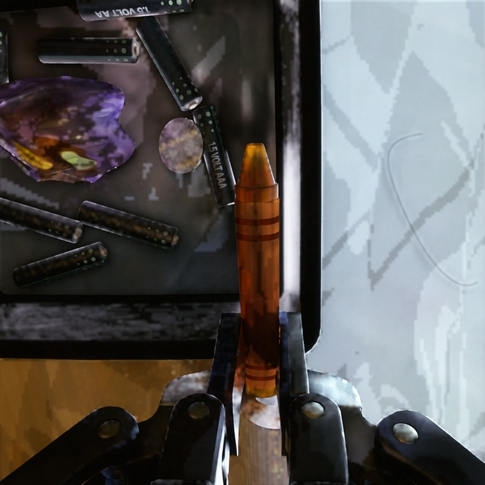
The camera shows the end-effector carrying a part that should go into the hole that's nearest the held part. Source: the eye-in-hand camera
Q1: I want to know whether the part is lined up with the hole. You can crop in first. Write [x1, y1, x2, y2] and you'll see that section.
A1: [180, 270, 340, 430]
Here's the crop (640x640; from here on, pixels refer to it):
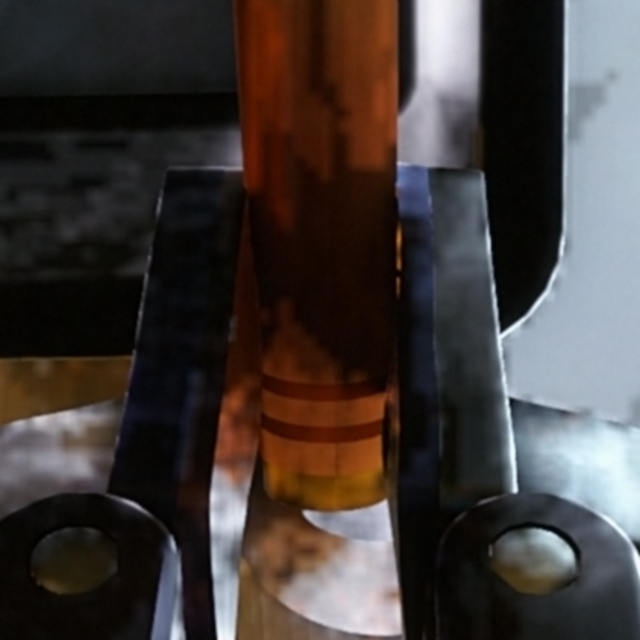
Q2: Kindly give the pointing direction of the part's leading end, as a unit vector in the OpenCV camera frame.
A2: [0.04, 0.84, 0.53]
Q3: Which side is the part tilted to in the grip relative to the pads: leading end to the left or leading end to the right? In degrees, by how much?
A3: 0 degrees
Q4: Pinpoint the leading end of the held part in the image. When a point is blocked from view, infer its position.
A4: (330, 490)
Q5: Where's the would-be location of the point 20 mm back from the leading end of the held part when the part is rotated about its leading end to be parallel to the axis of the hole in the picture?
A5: (324, 323)
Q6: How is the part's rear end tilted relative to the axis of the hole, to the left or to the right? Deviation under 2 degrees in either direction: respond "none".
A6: none
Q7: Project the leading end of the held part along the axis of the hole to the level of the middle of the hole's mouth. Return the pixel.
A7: (330, 506)
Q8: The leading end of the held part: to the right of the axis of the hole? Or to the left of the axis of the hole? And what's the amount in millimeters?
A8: 4 mm left
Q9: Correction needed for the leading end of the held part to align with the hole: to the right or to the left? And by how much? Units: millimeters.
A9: 4 mm right
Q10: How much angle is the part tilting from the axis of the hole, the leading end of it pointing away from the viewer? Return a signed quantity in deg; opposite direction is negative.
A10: -1
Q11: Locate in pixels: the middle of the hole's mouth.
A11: (381, 504)
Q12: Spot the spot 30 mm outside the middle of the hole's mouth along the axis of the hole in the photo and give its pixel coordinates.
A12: (378, 246)
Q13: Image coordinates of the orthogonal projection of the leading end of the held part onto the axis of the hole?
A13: (381, 488)
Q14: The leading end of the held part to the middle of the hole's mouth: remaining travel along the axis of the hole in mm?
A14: 2 mm
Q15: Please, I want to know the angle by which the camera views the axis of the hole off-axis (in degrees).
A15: 39
